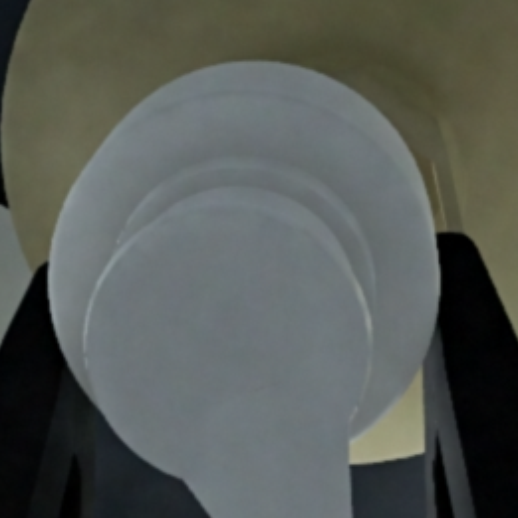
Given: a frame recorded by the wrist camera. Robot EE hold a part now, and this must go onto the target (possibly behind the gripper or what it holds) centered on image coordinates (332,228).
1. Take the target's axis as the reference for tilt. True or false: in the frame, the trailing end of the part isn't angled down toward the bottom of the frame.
True
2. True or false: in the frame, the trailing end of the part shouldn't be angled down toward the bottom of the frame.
False
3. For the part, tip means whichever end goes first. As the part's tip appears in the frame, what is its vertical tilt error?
Tip tilted down
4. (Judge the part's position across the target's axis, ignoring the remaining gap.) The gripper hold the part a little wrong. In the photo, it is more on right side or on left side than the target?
Left side
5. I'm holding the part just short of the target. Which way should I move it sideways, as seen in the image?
Right.
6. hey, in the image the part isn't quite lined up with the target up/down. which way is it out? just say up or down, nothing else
up
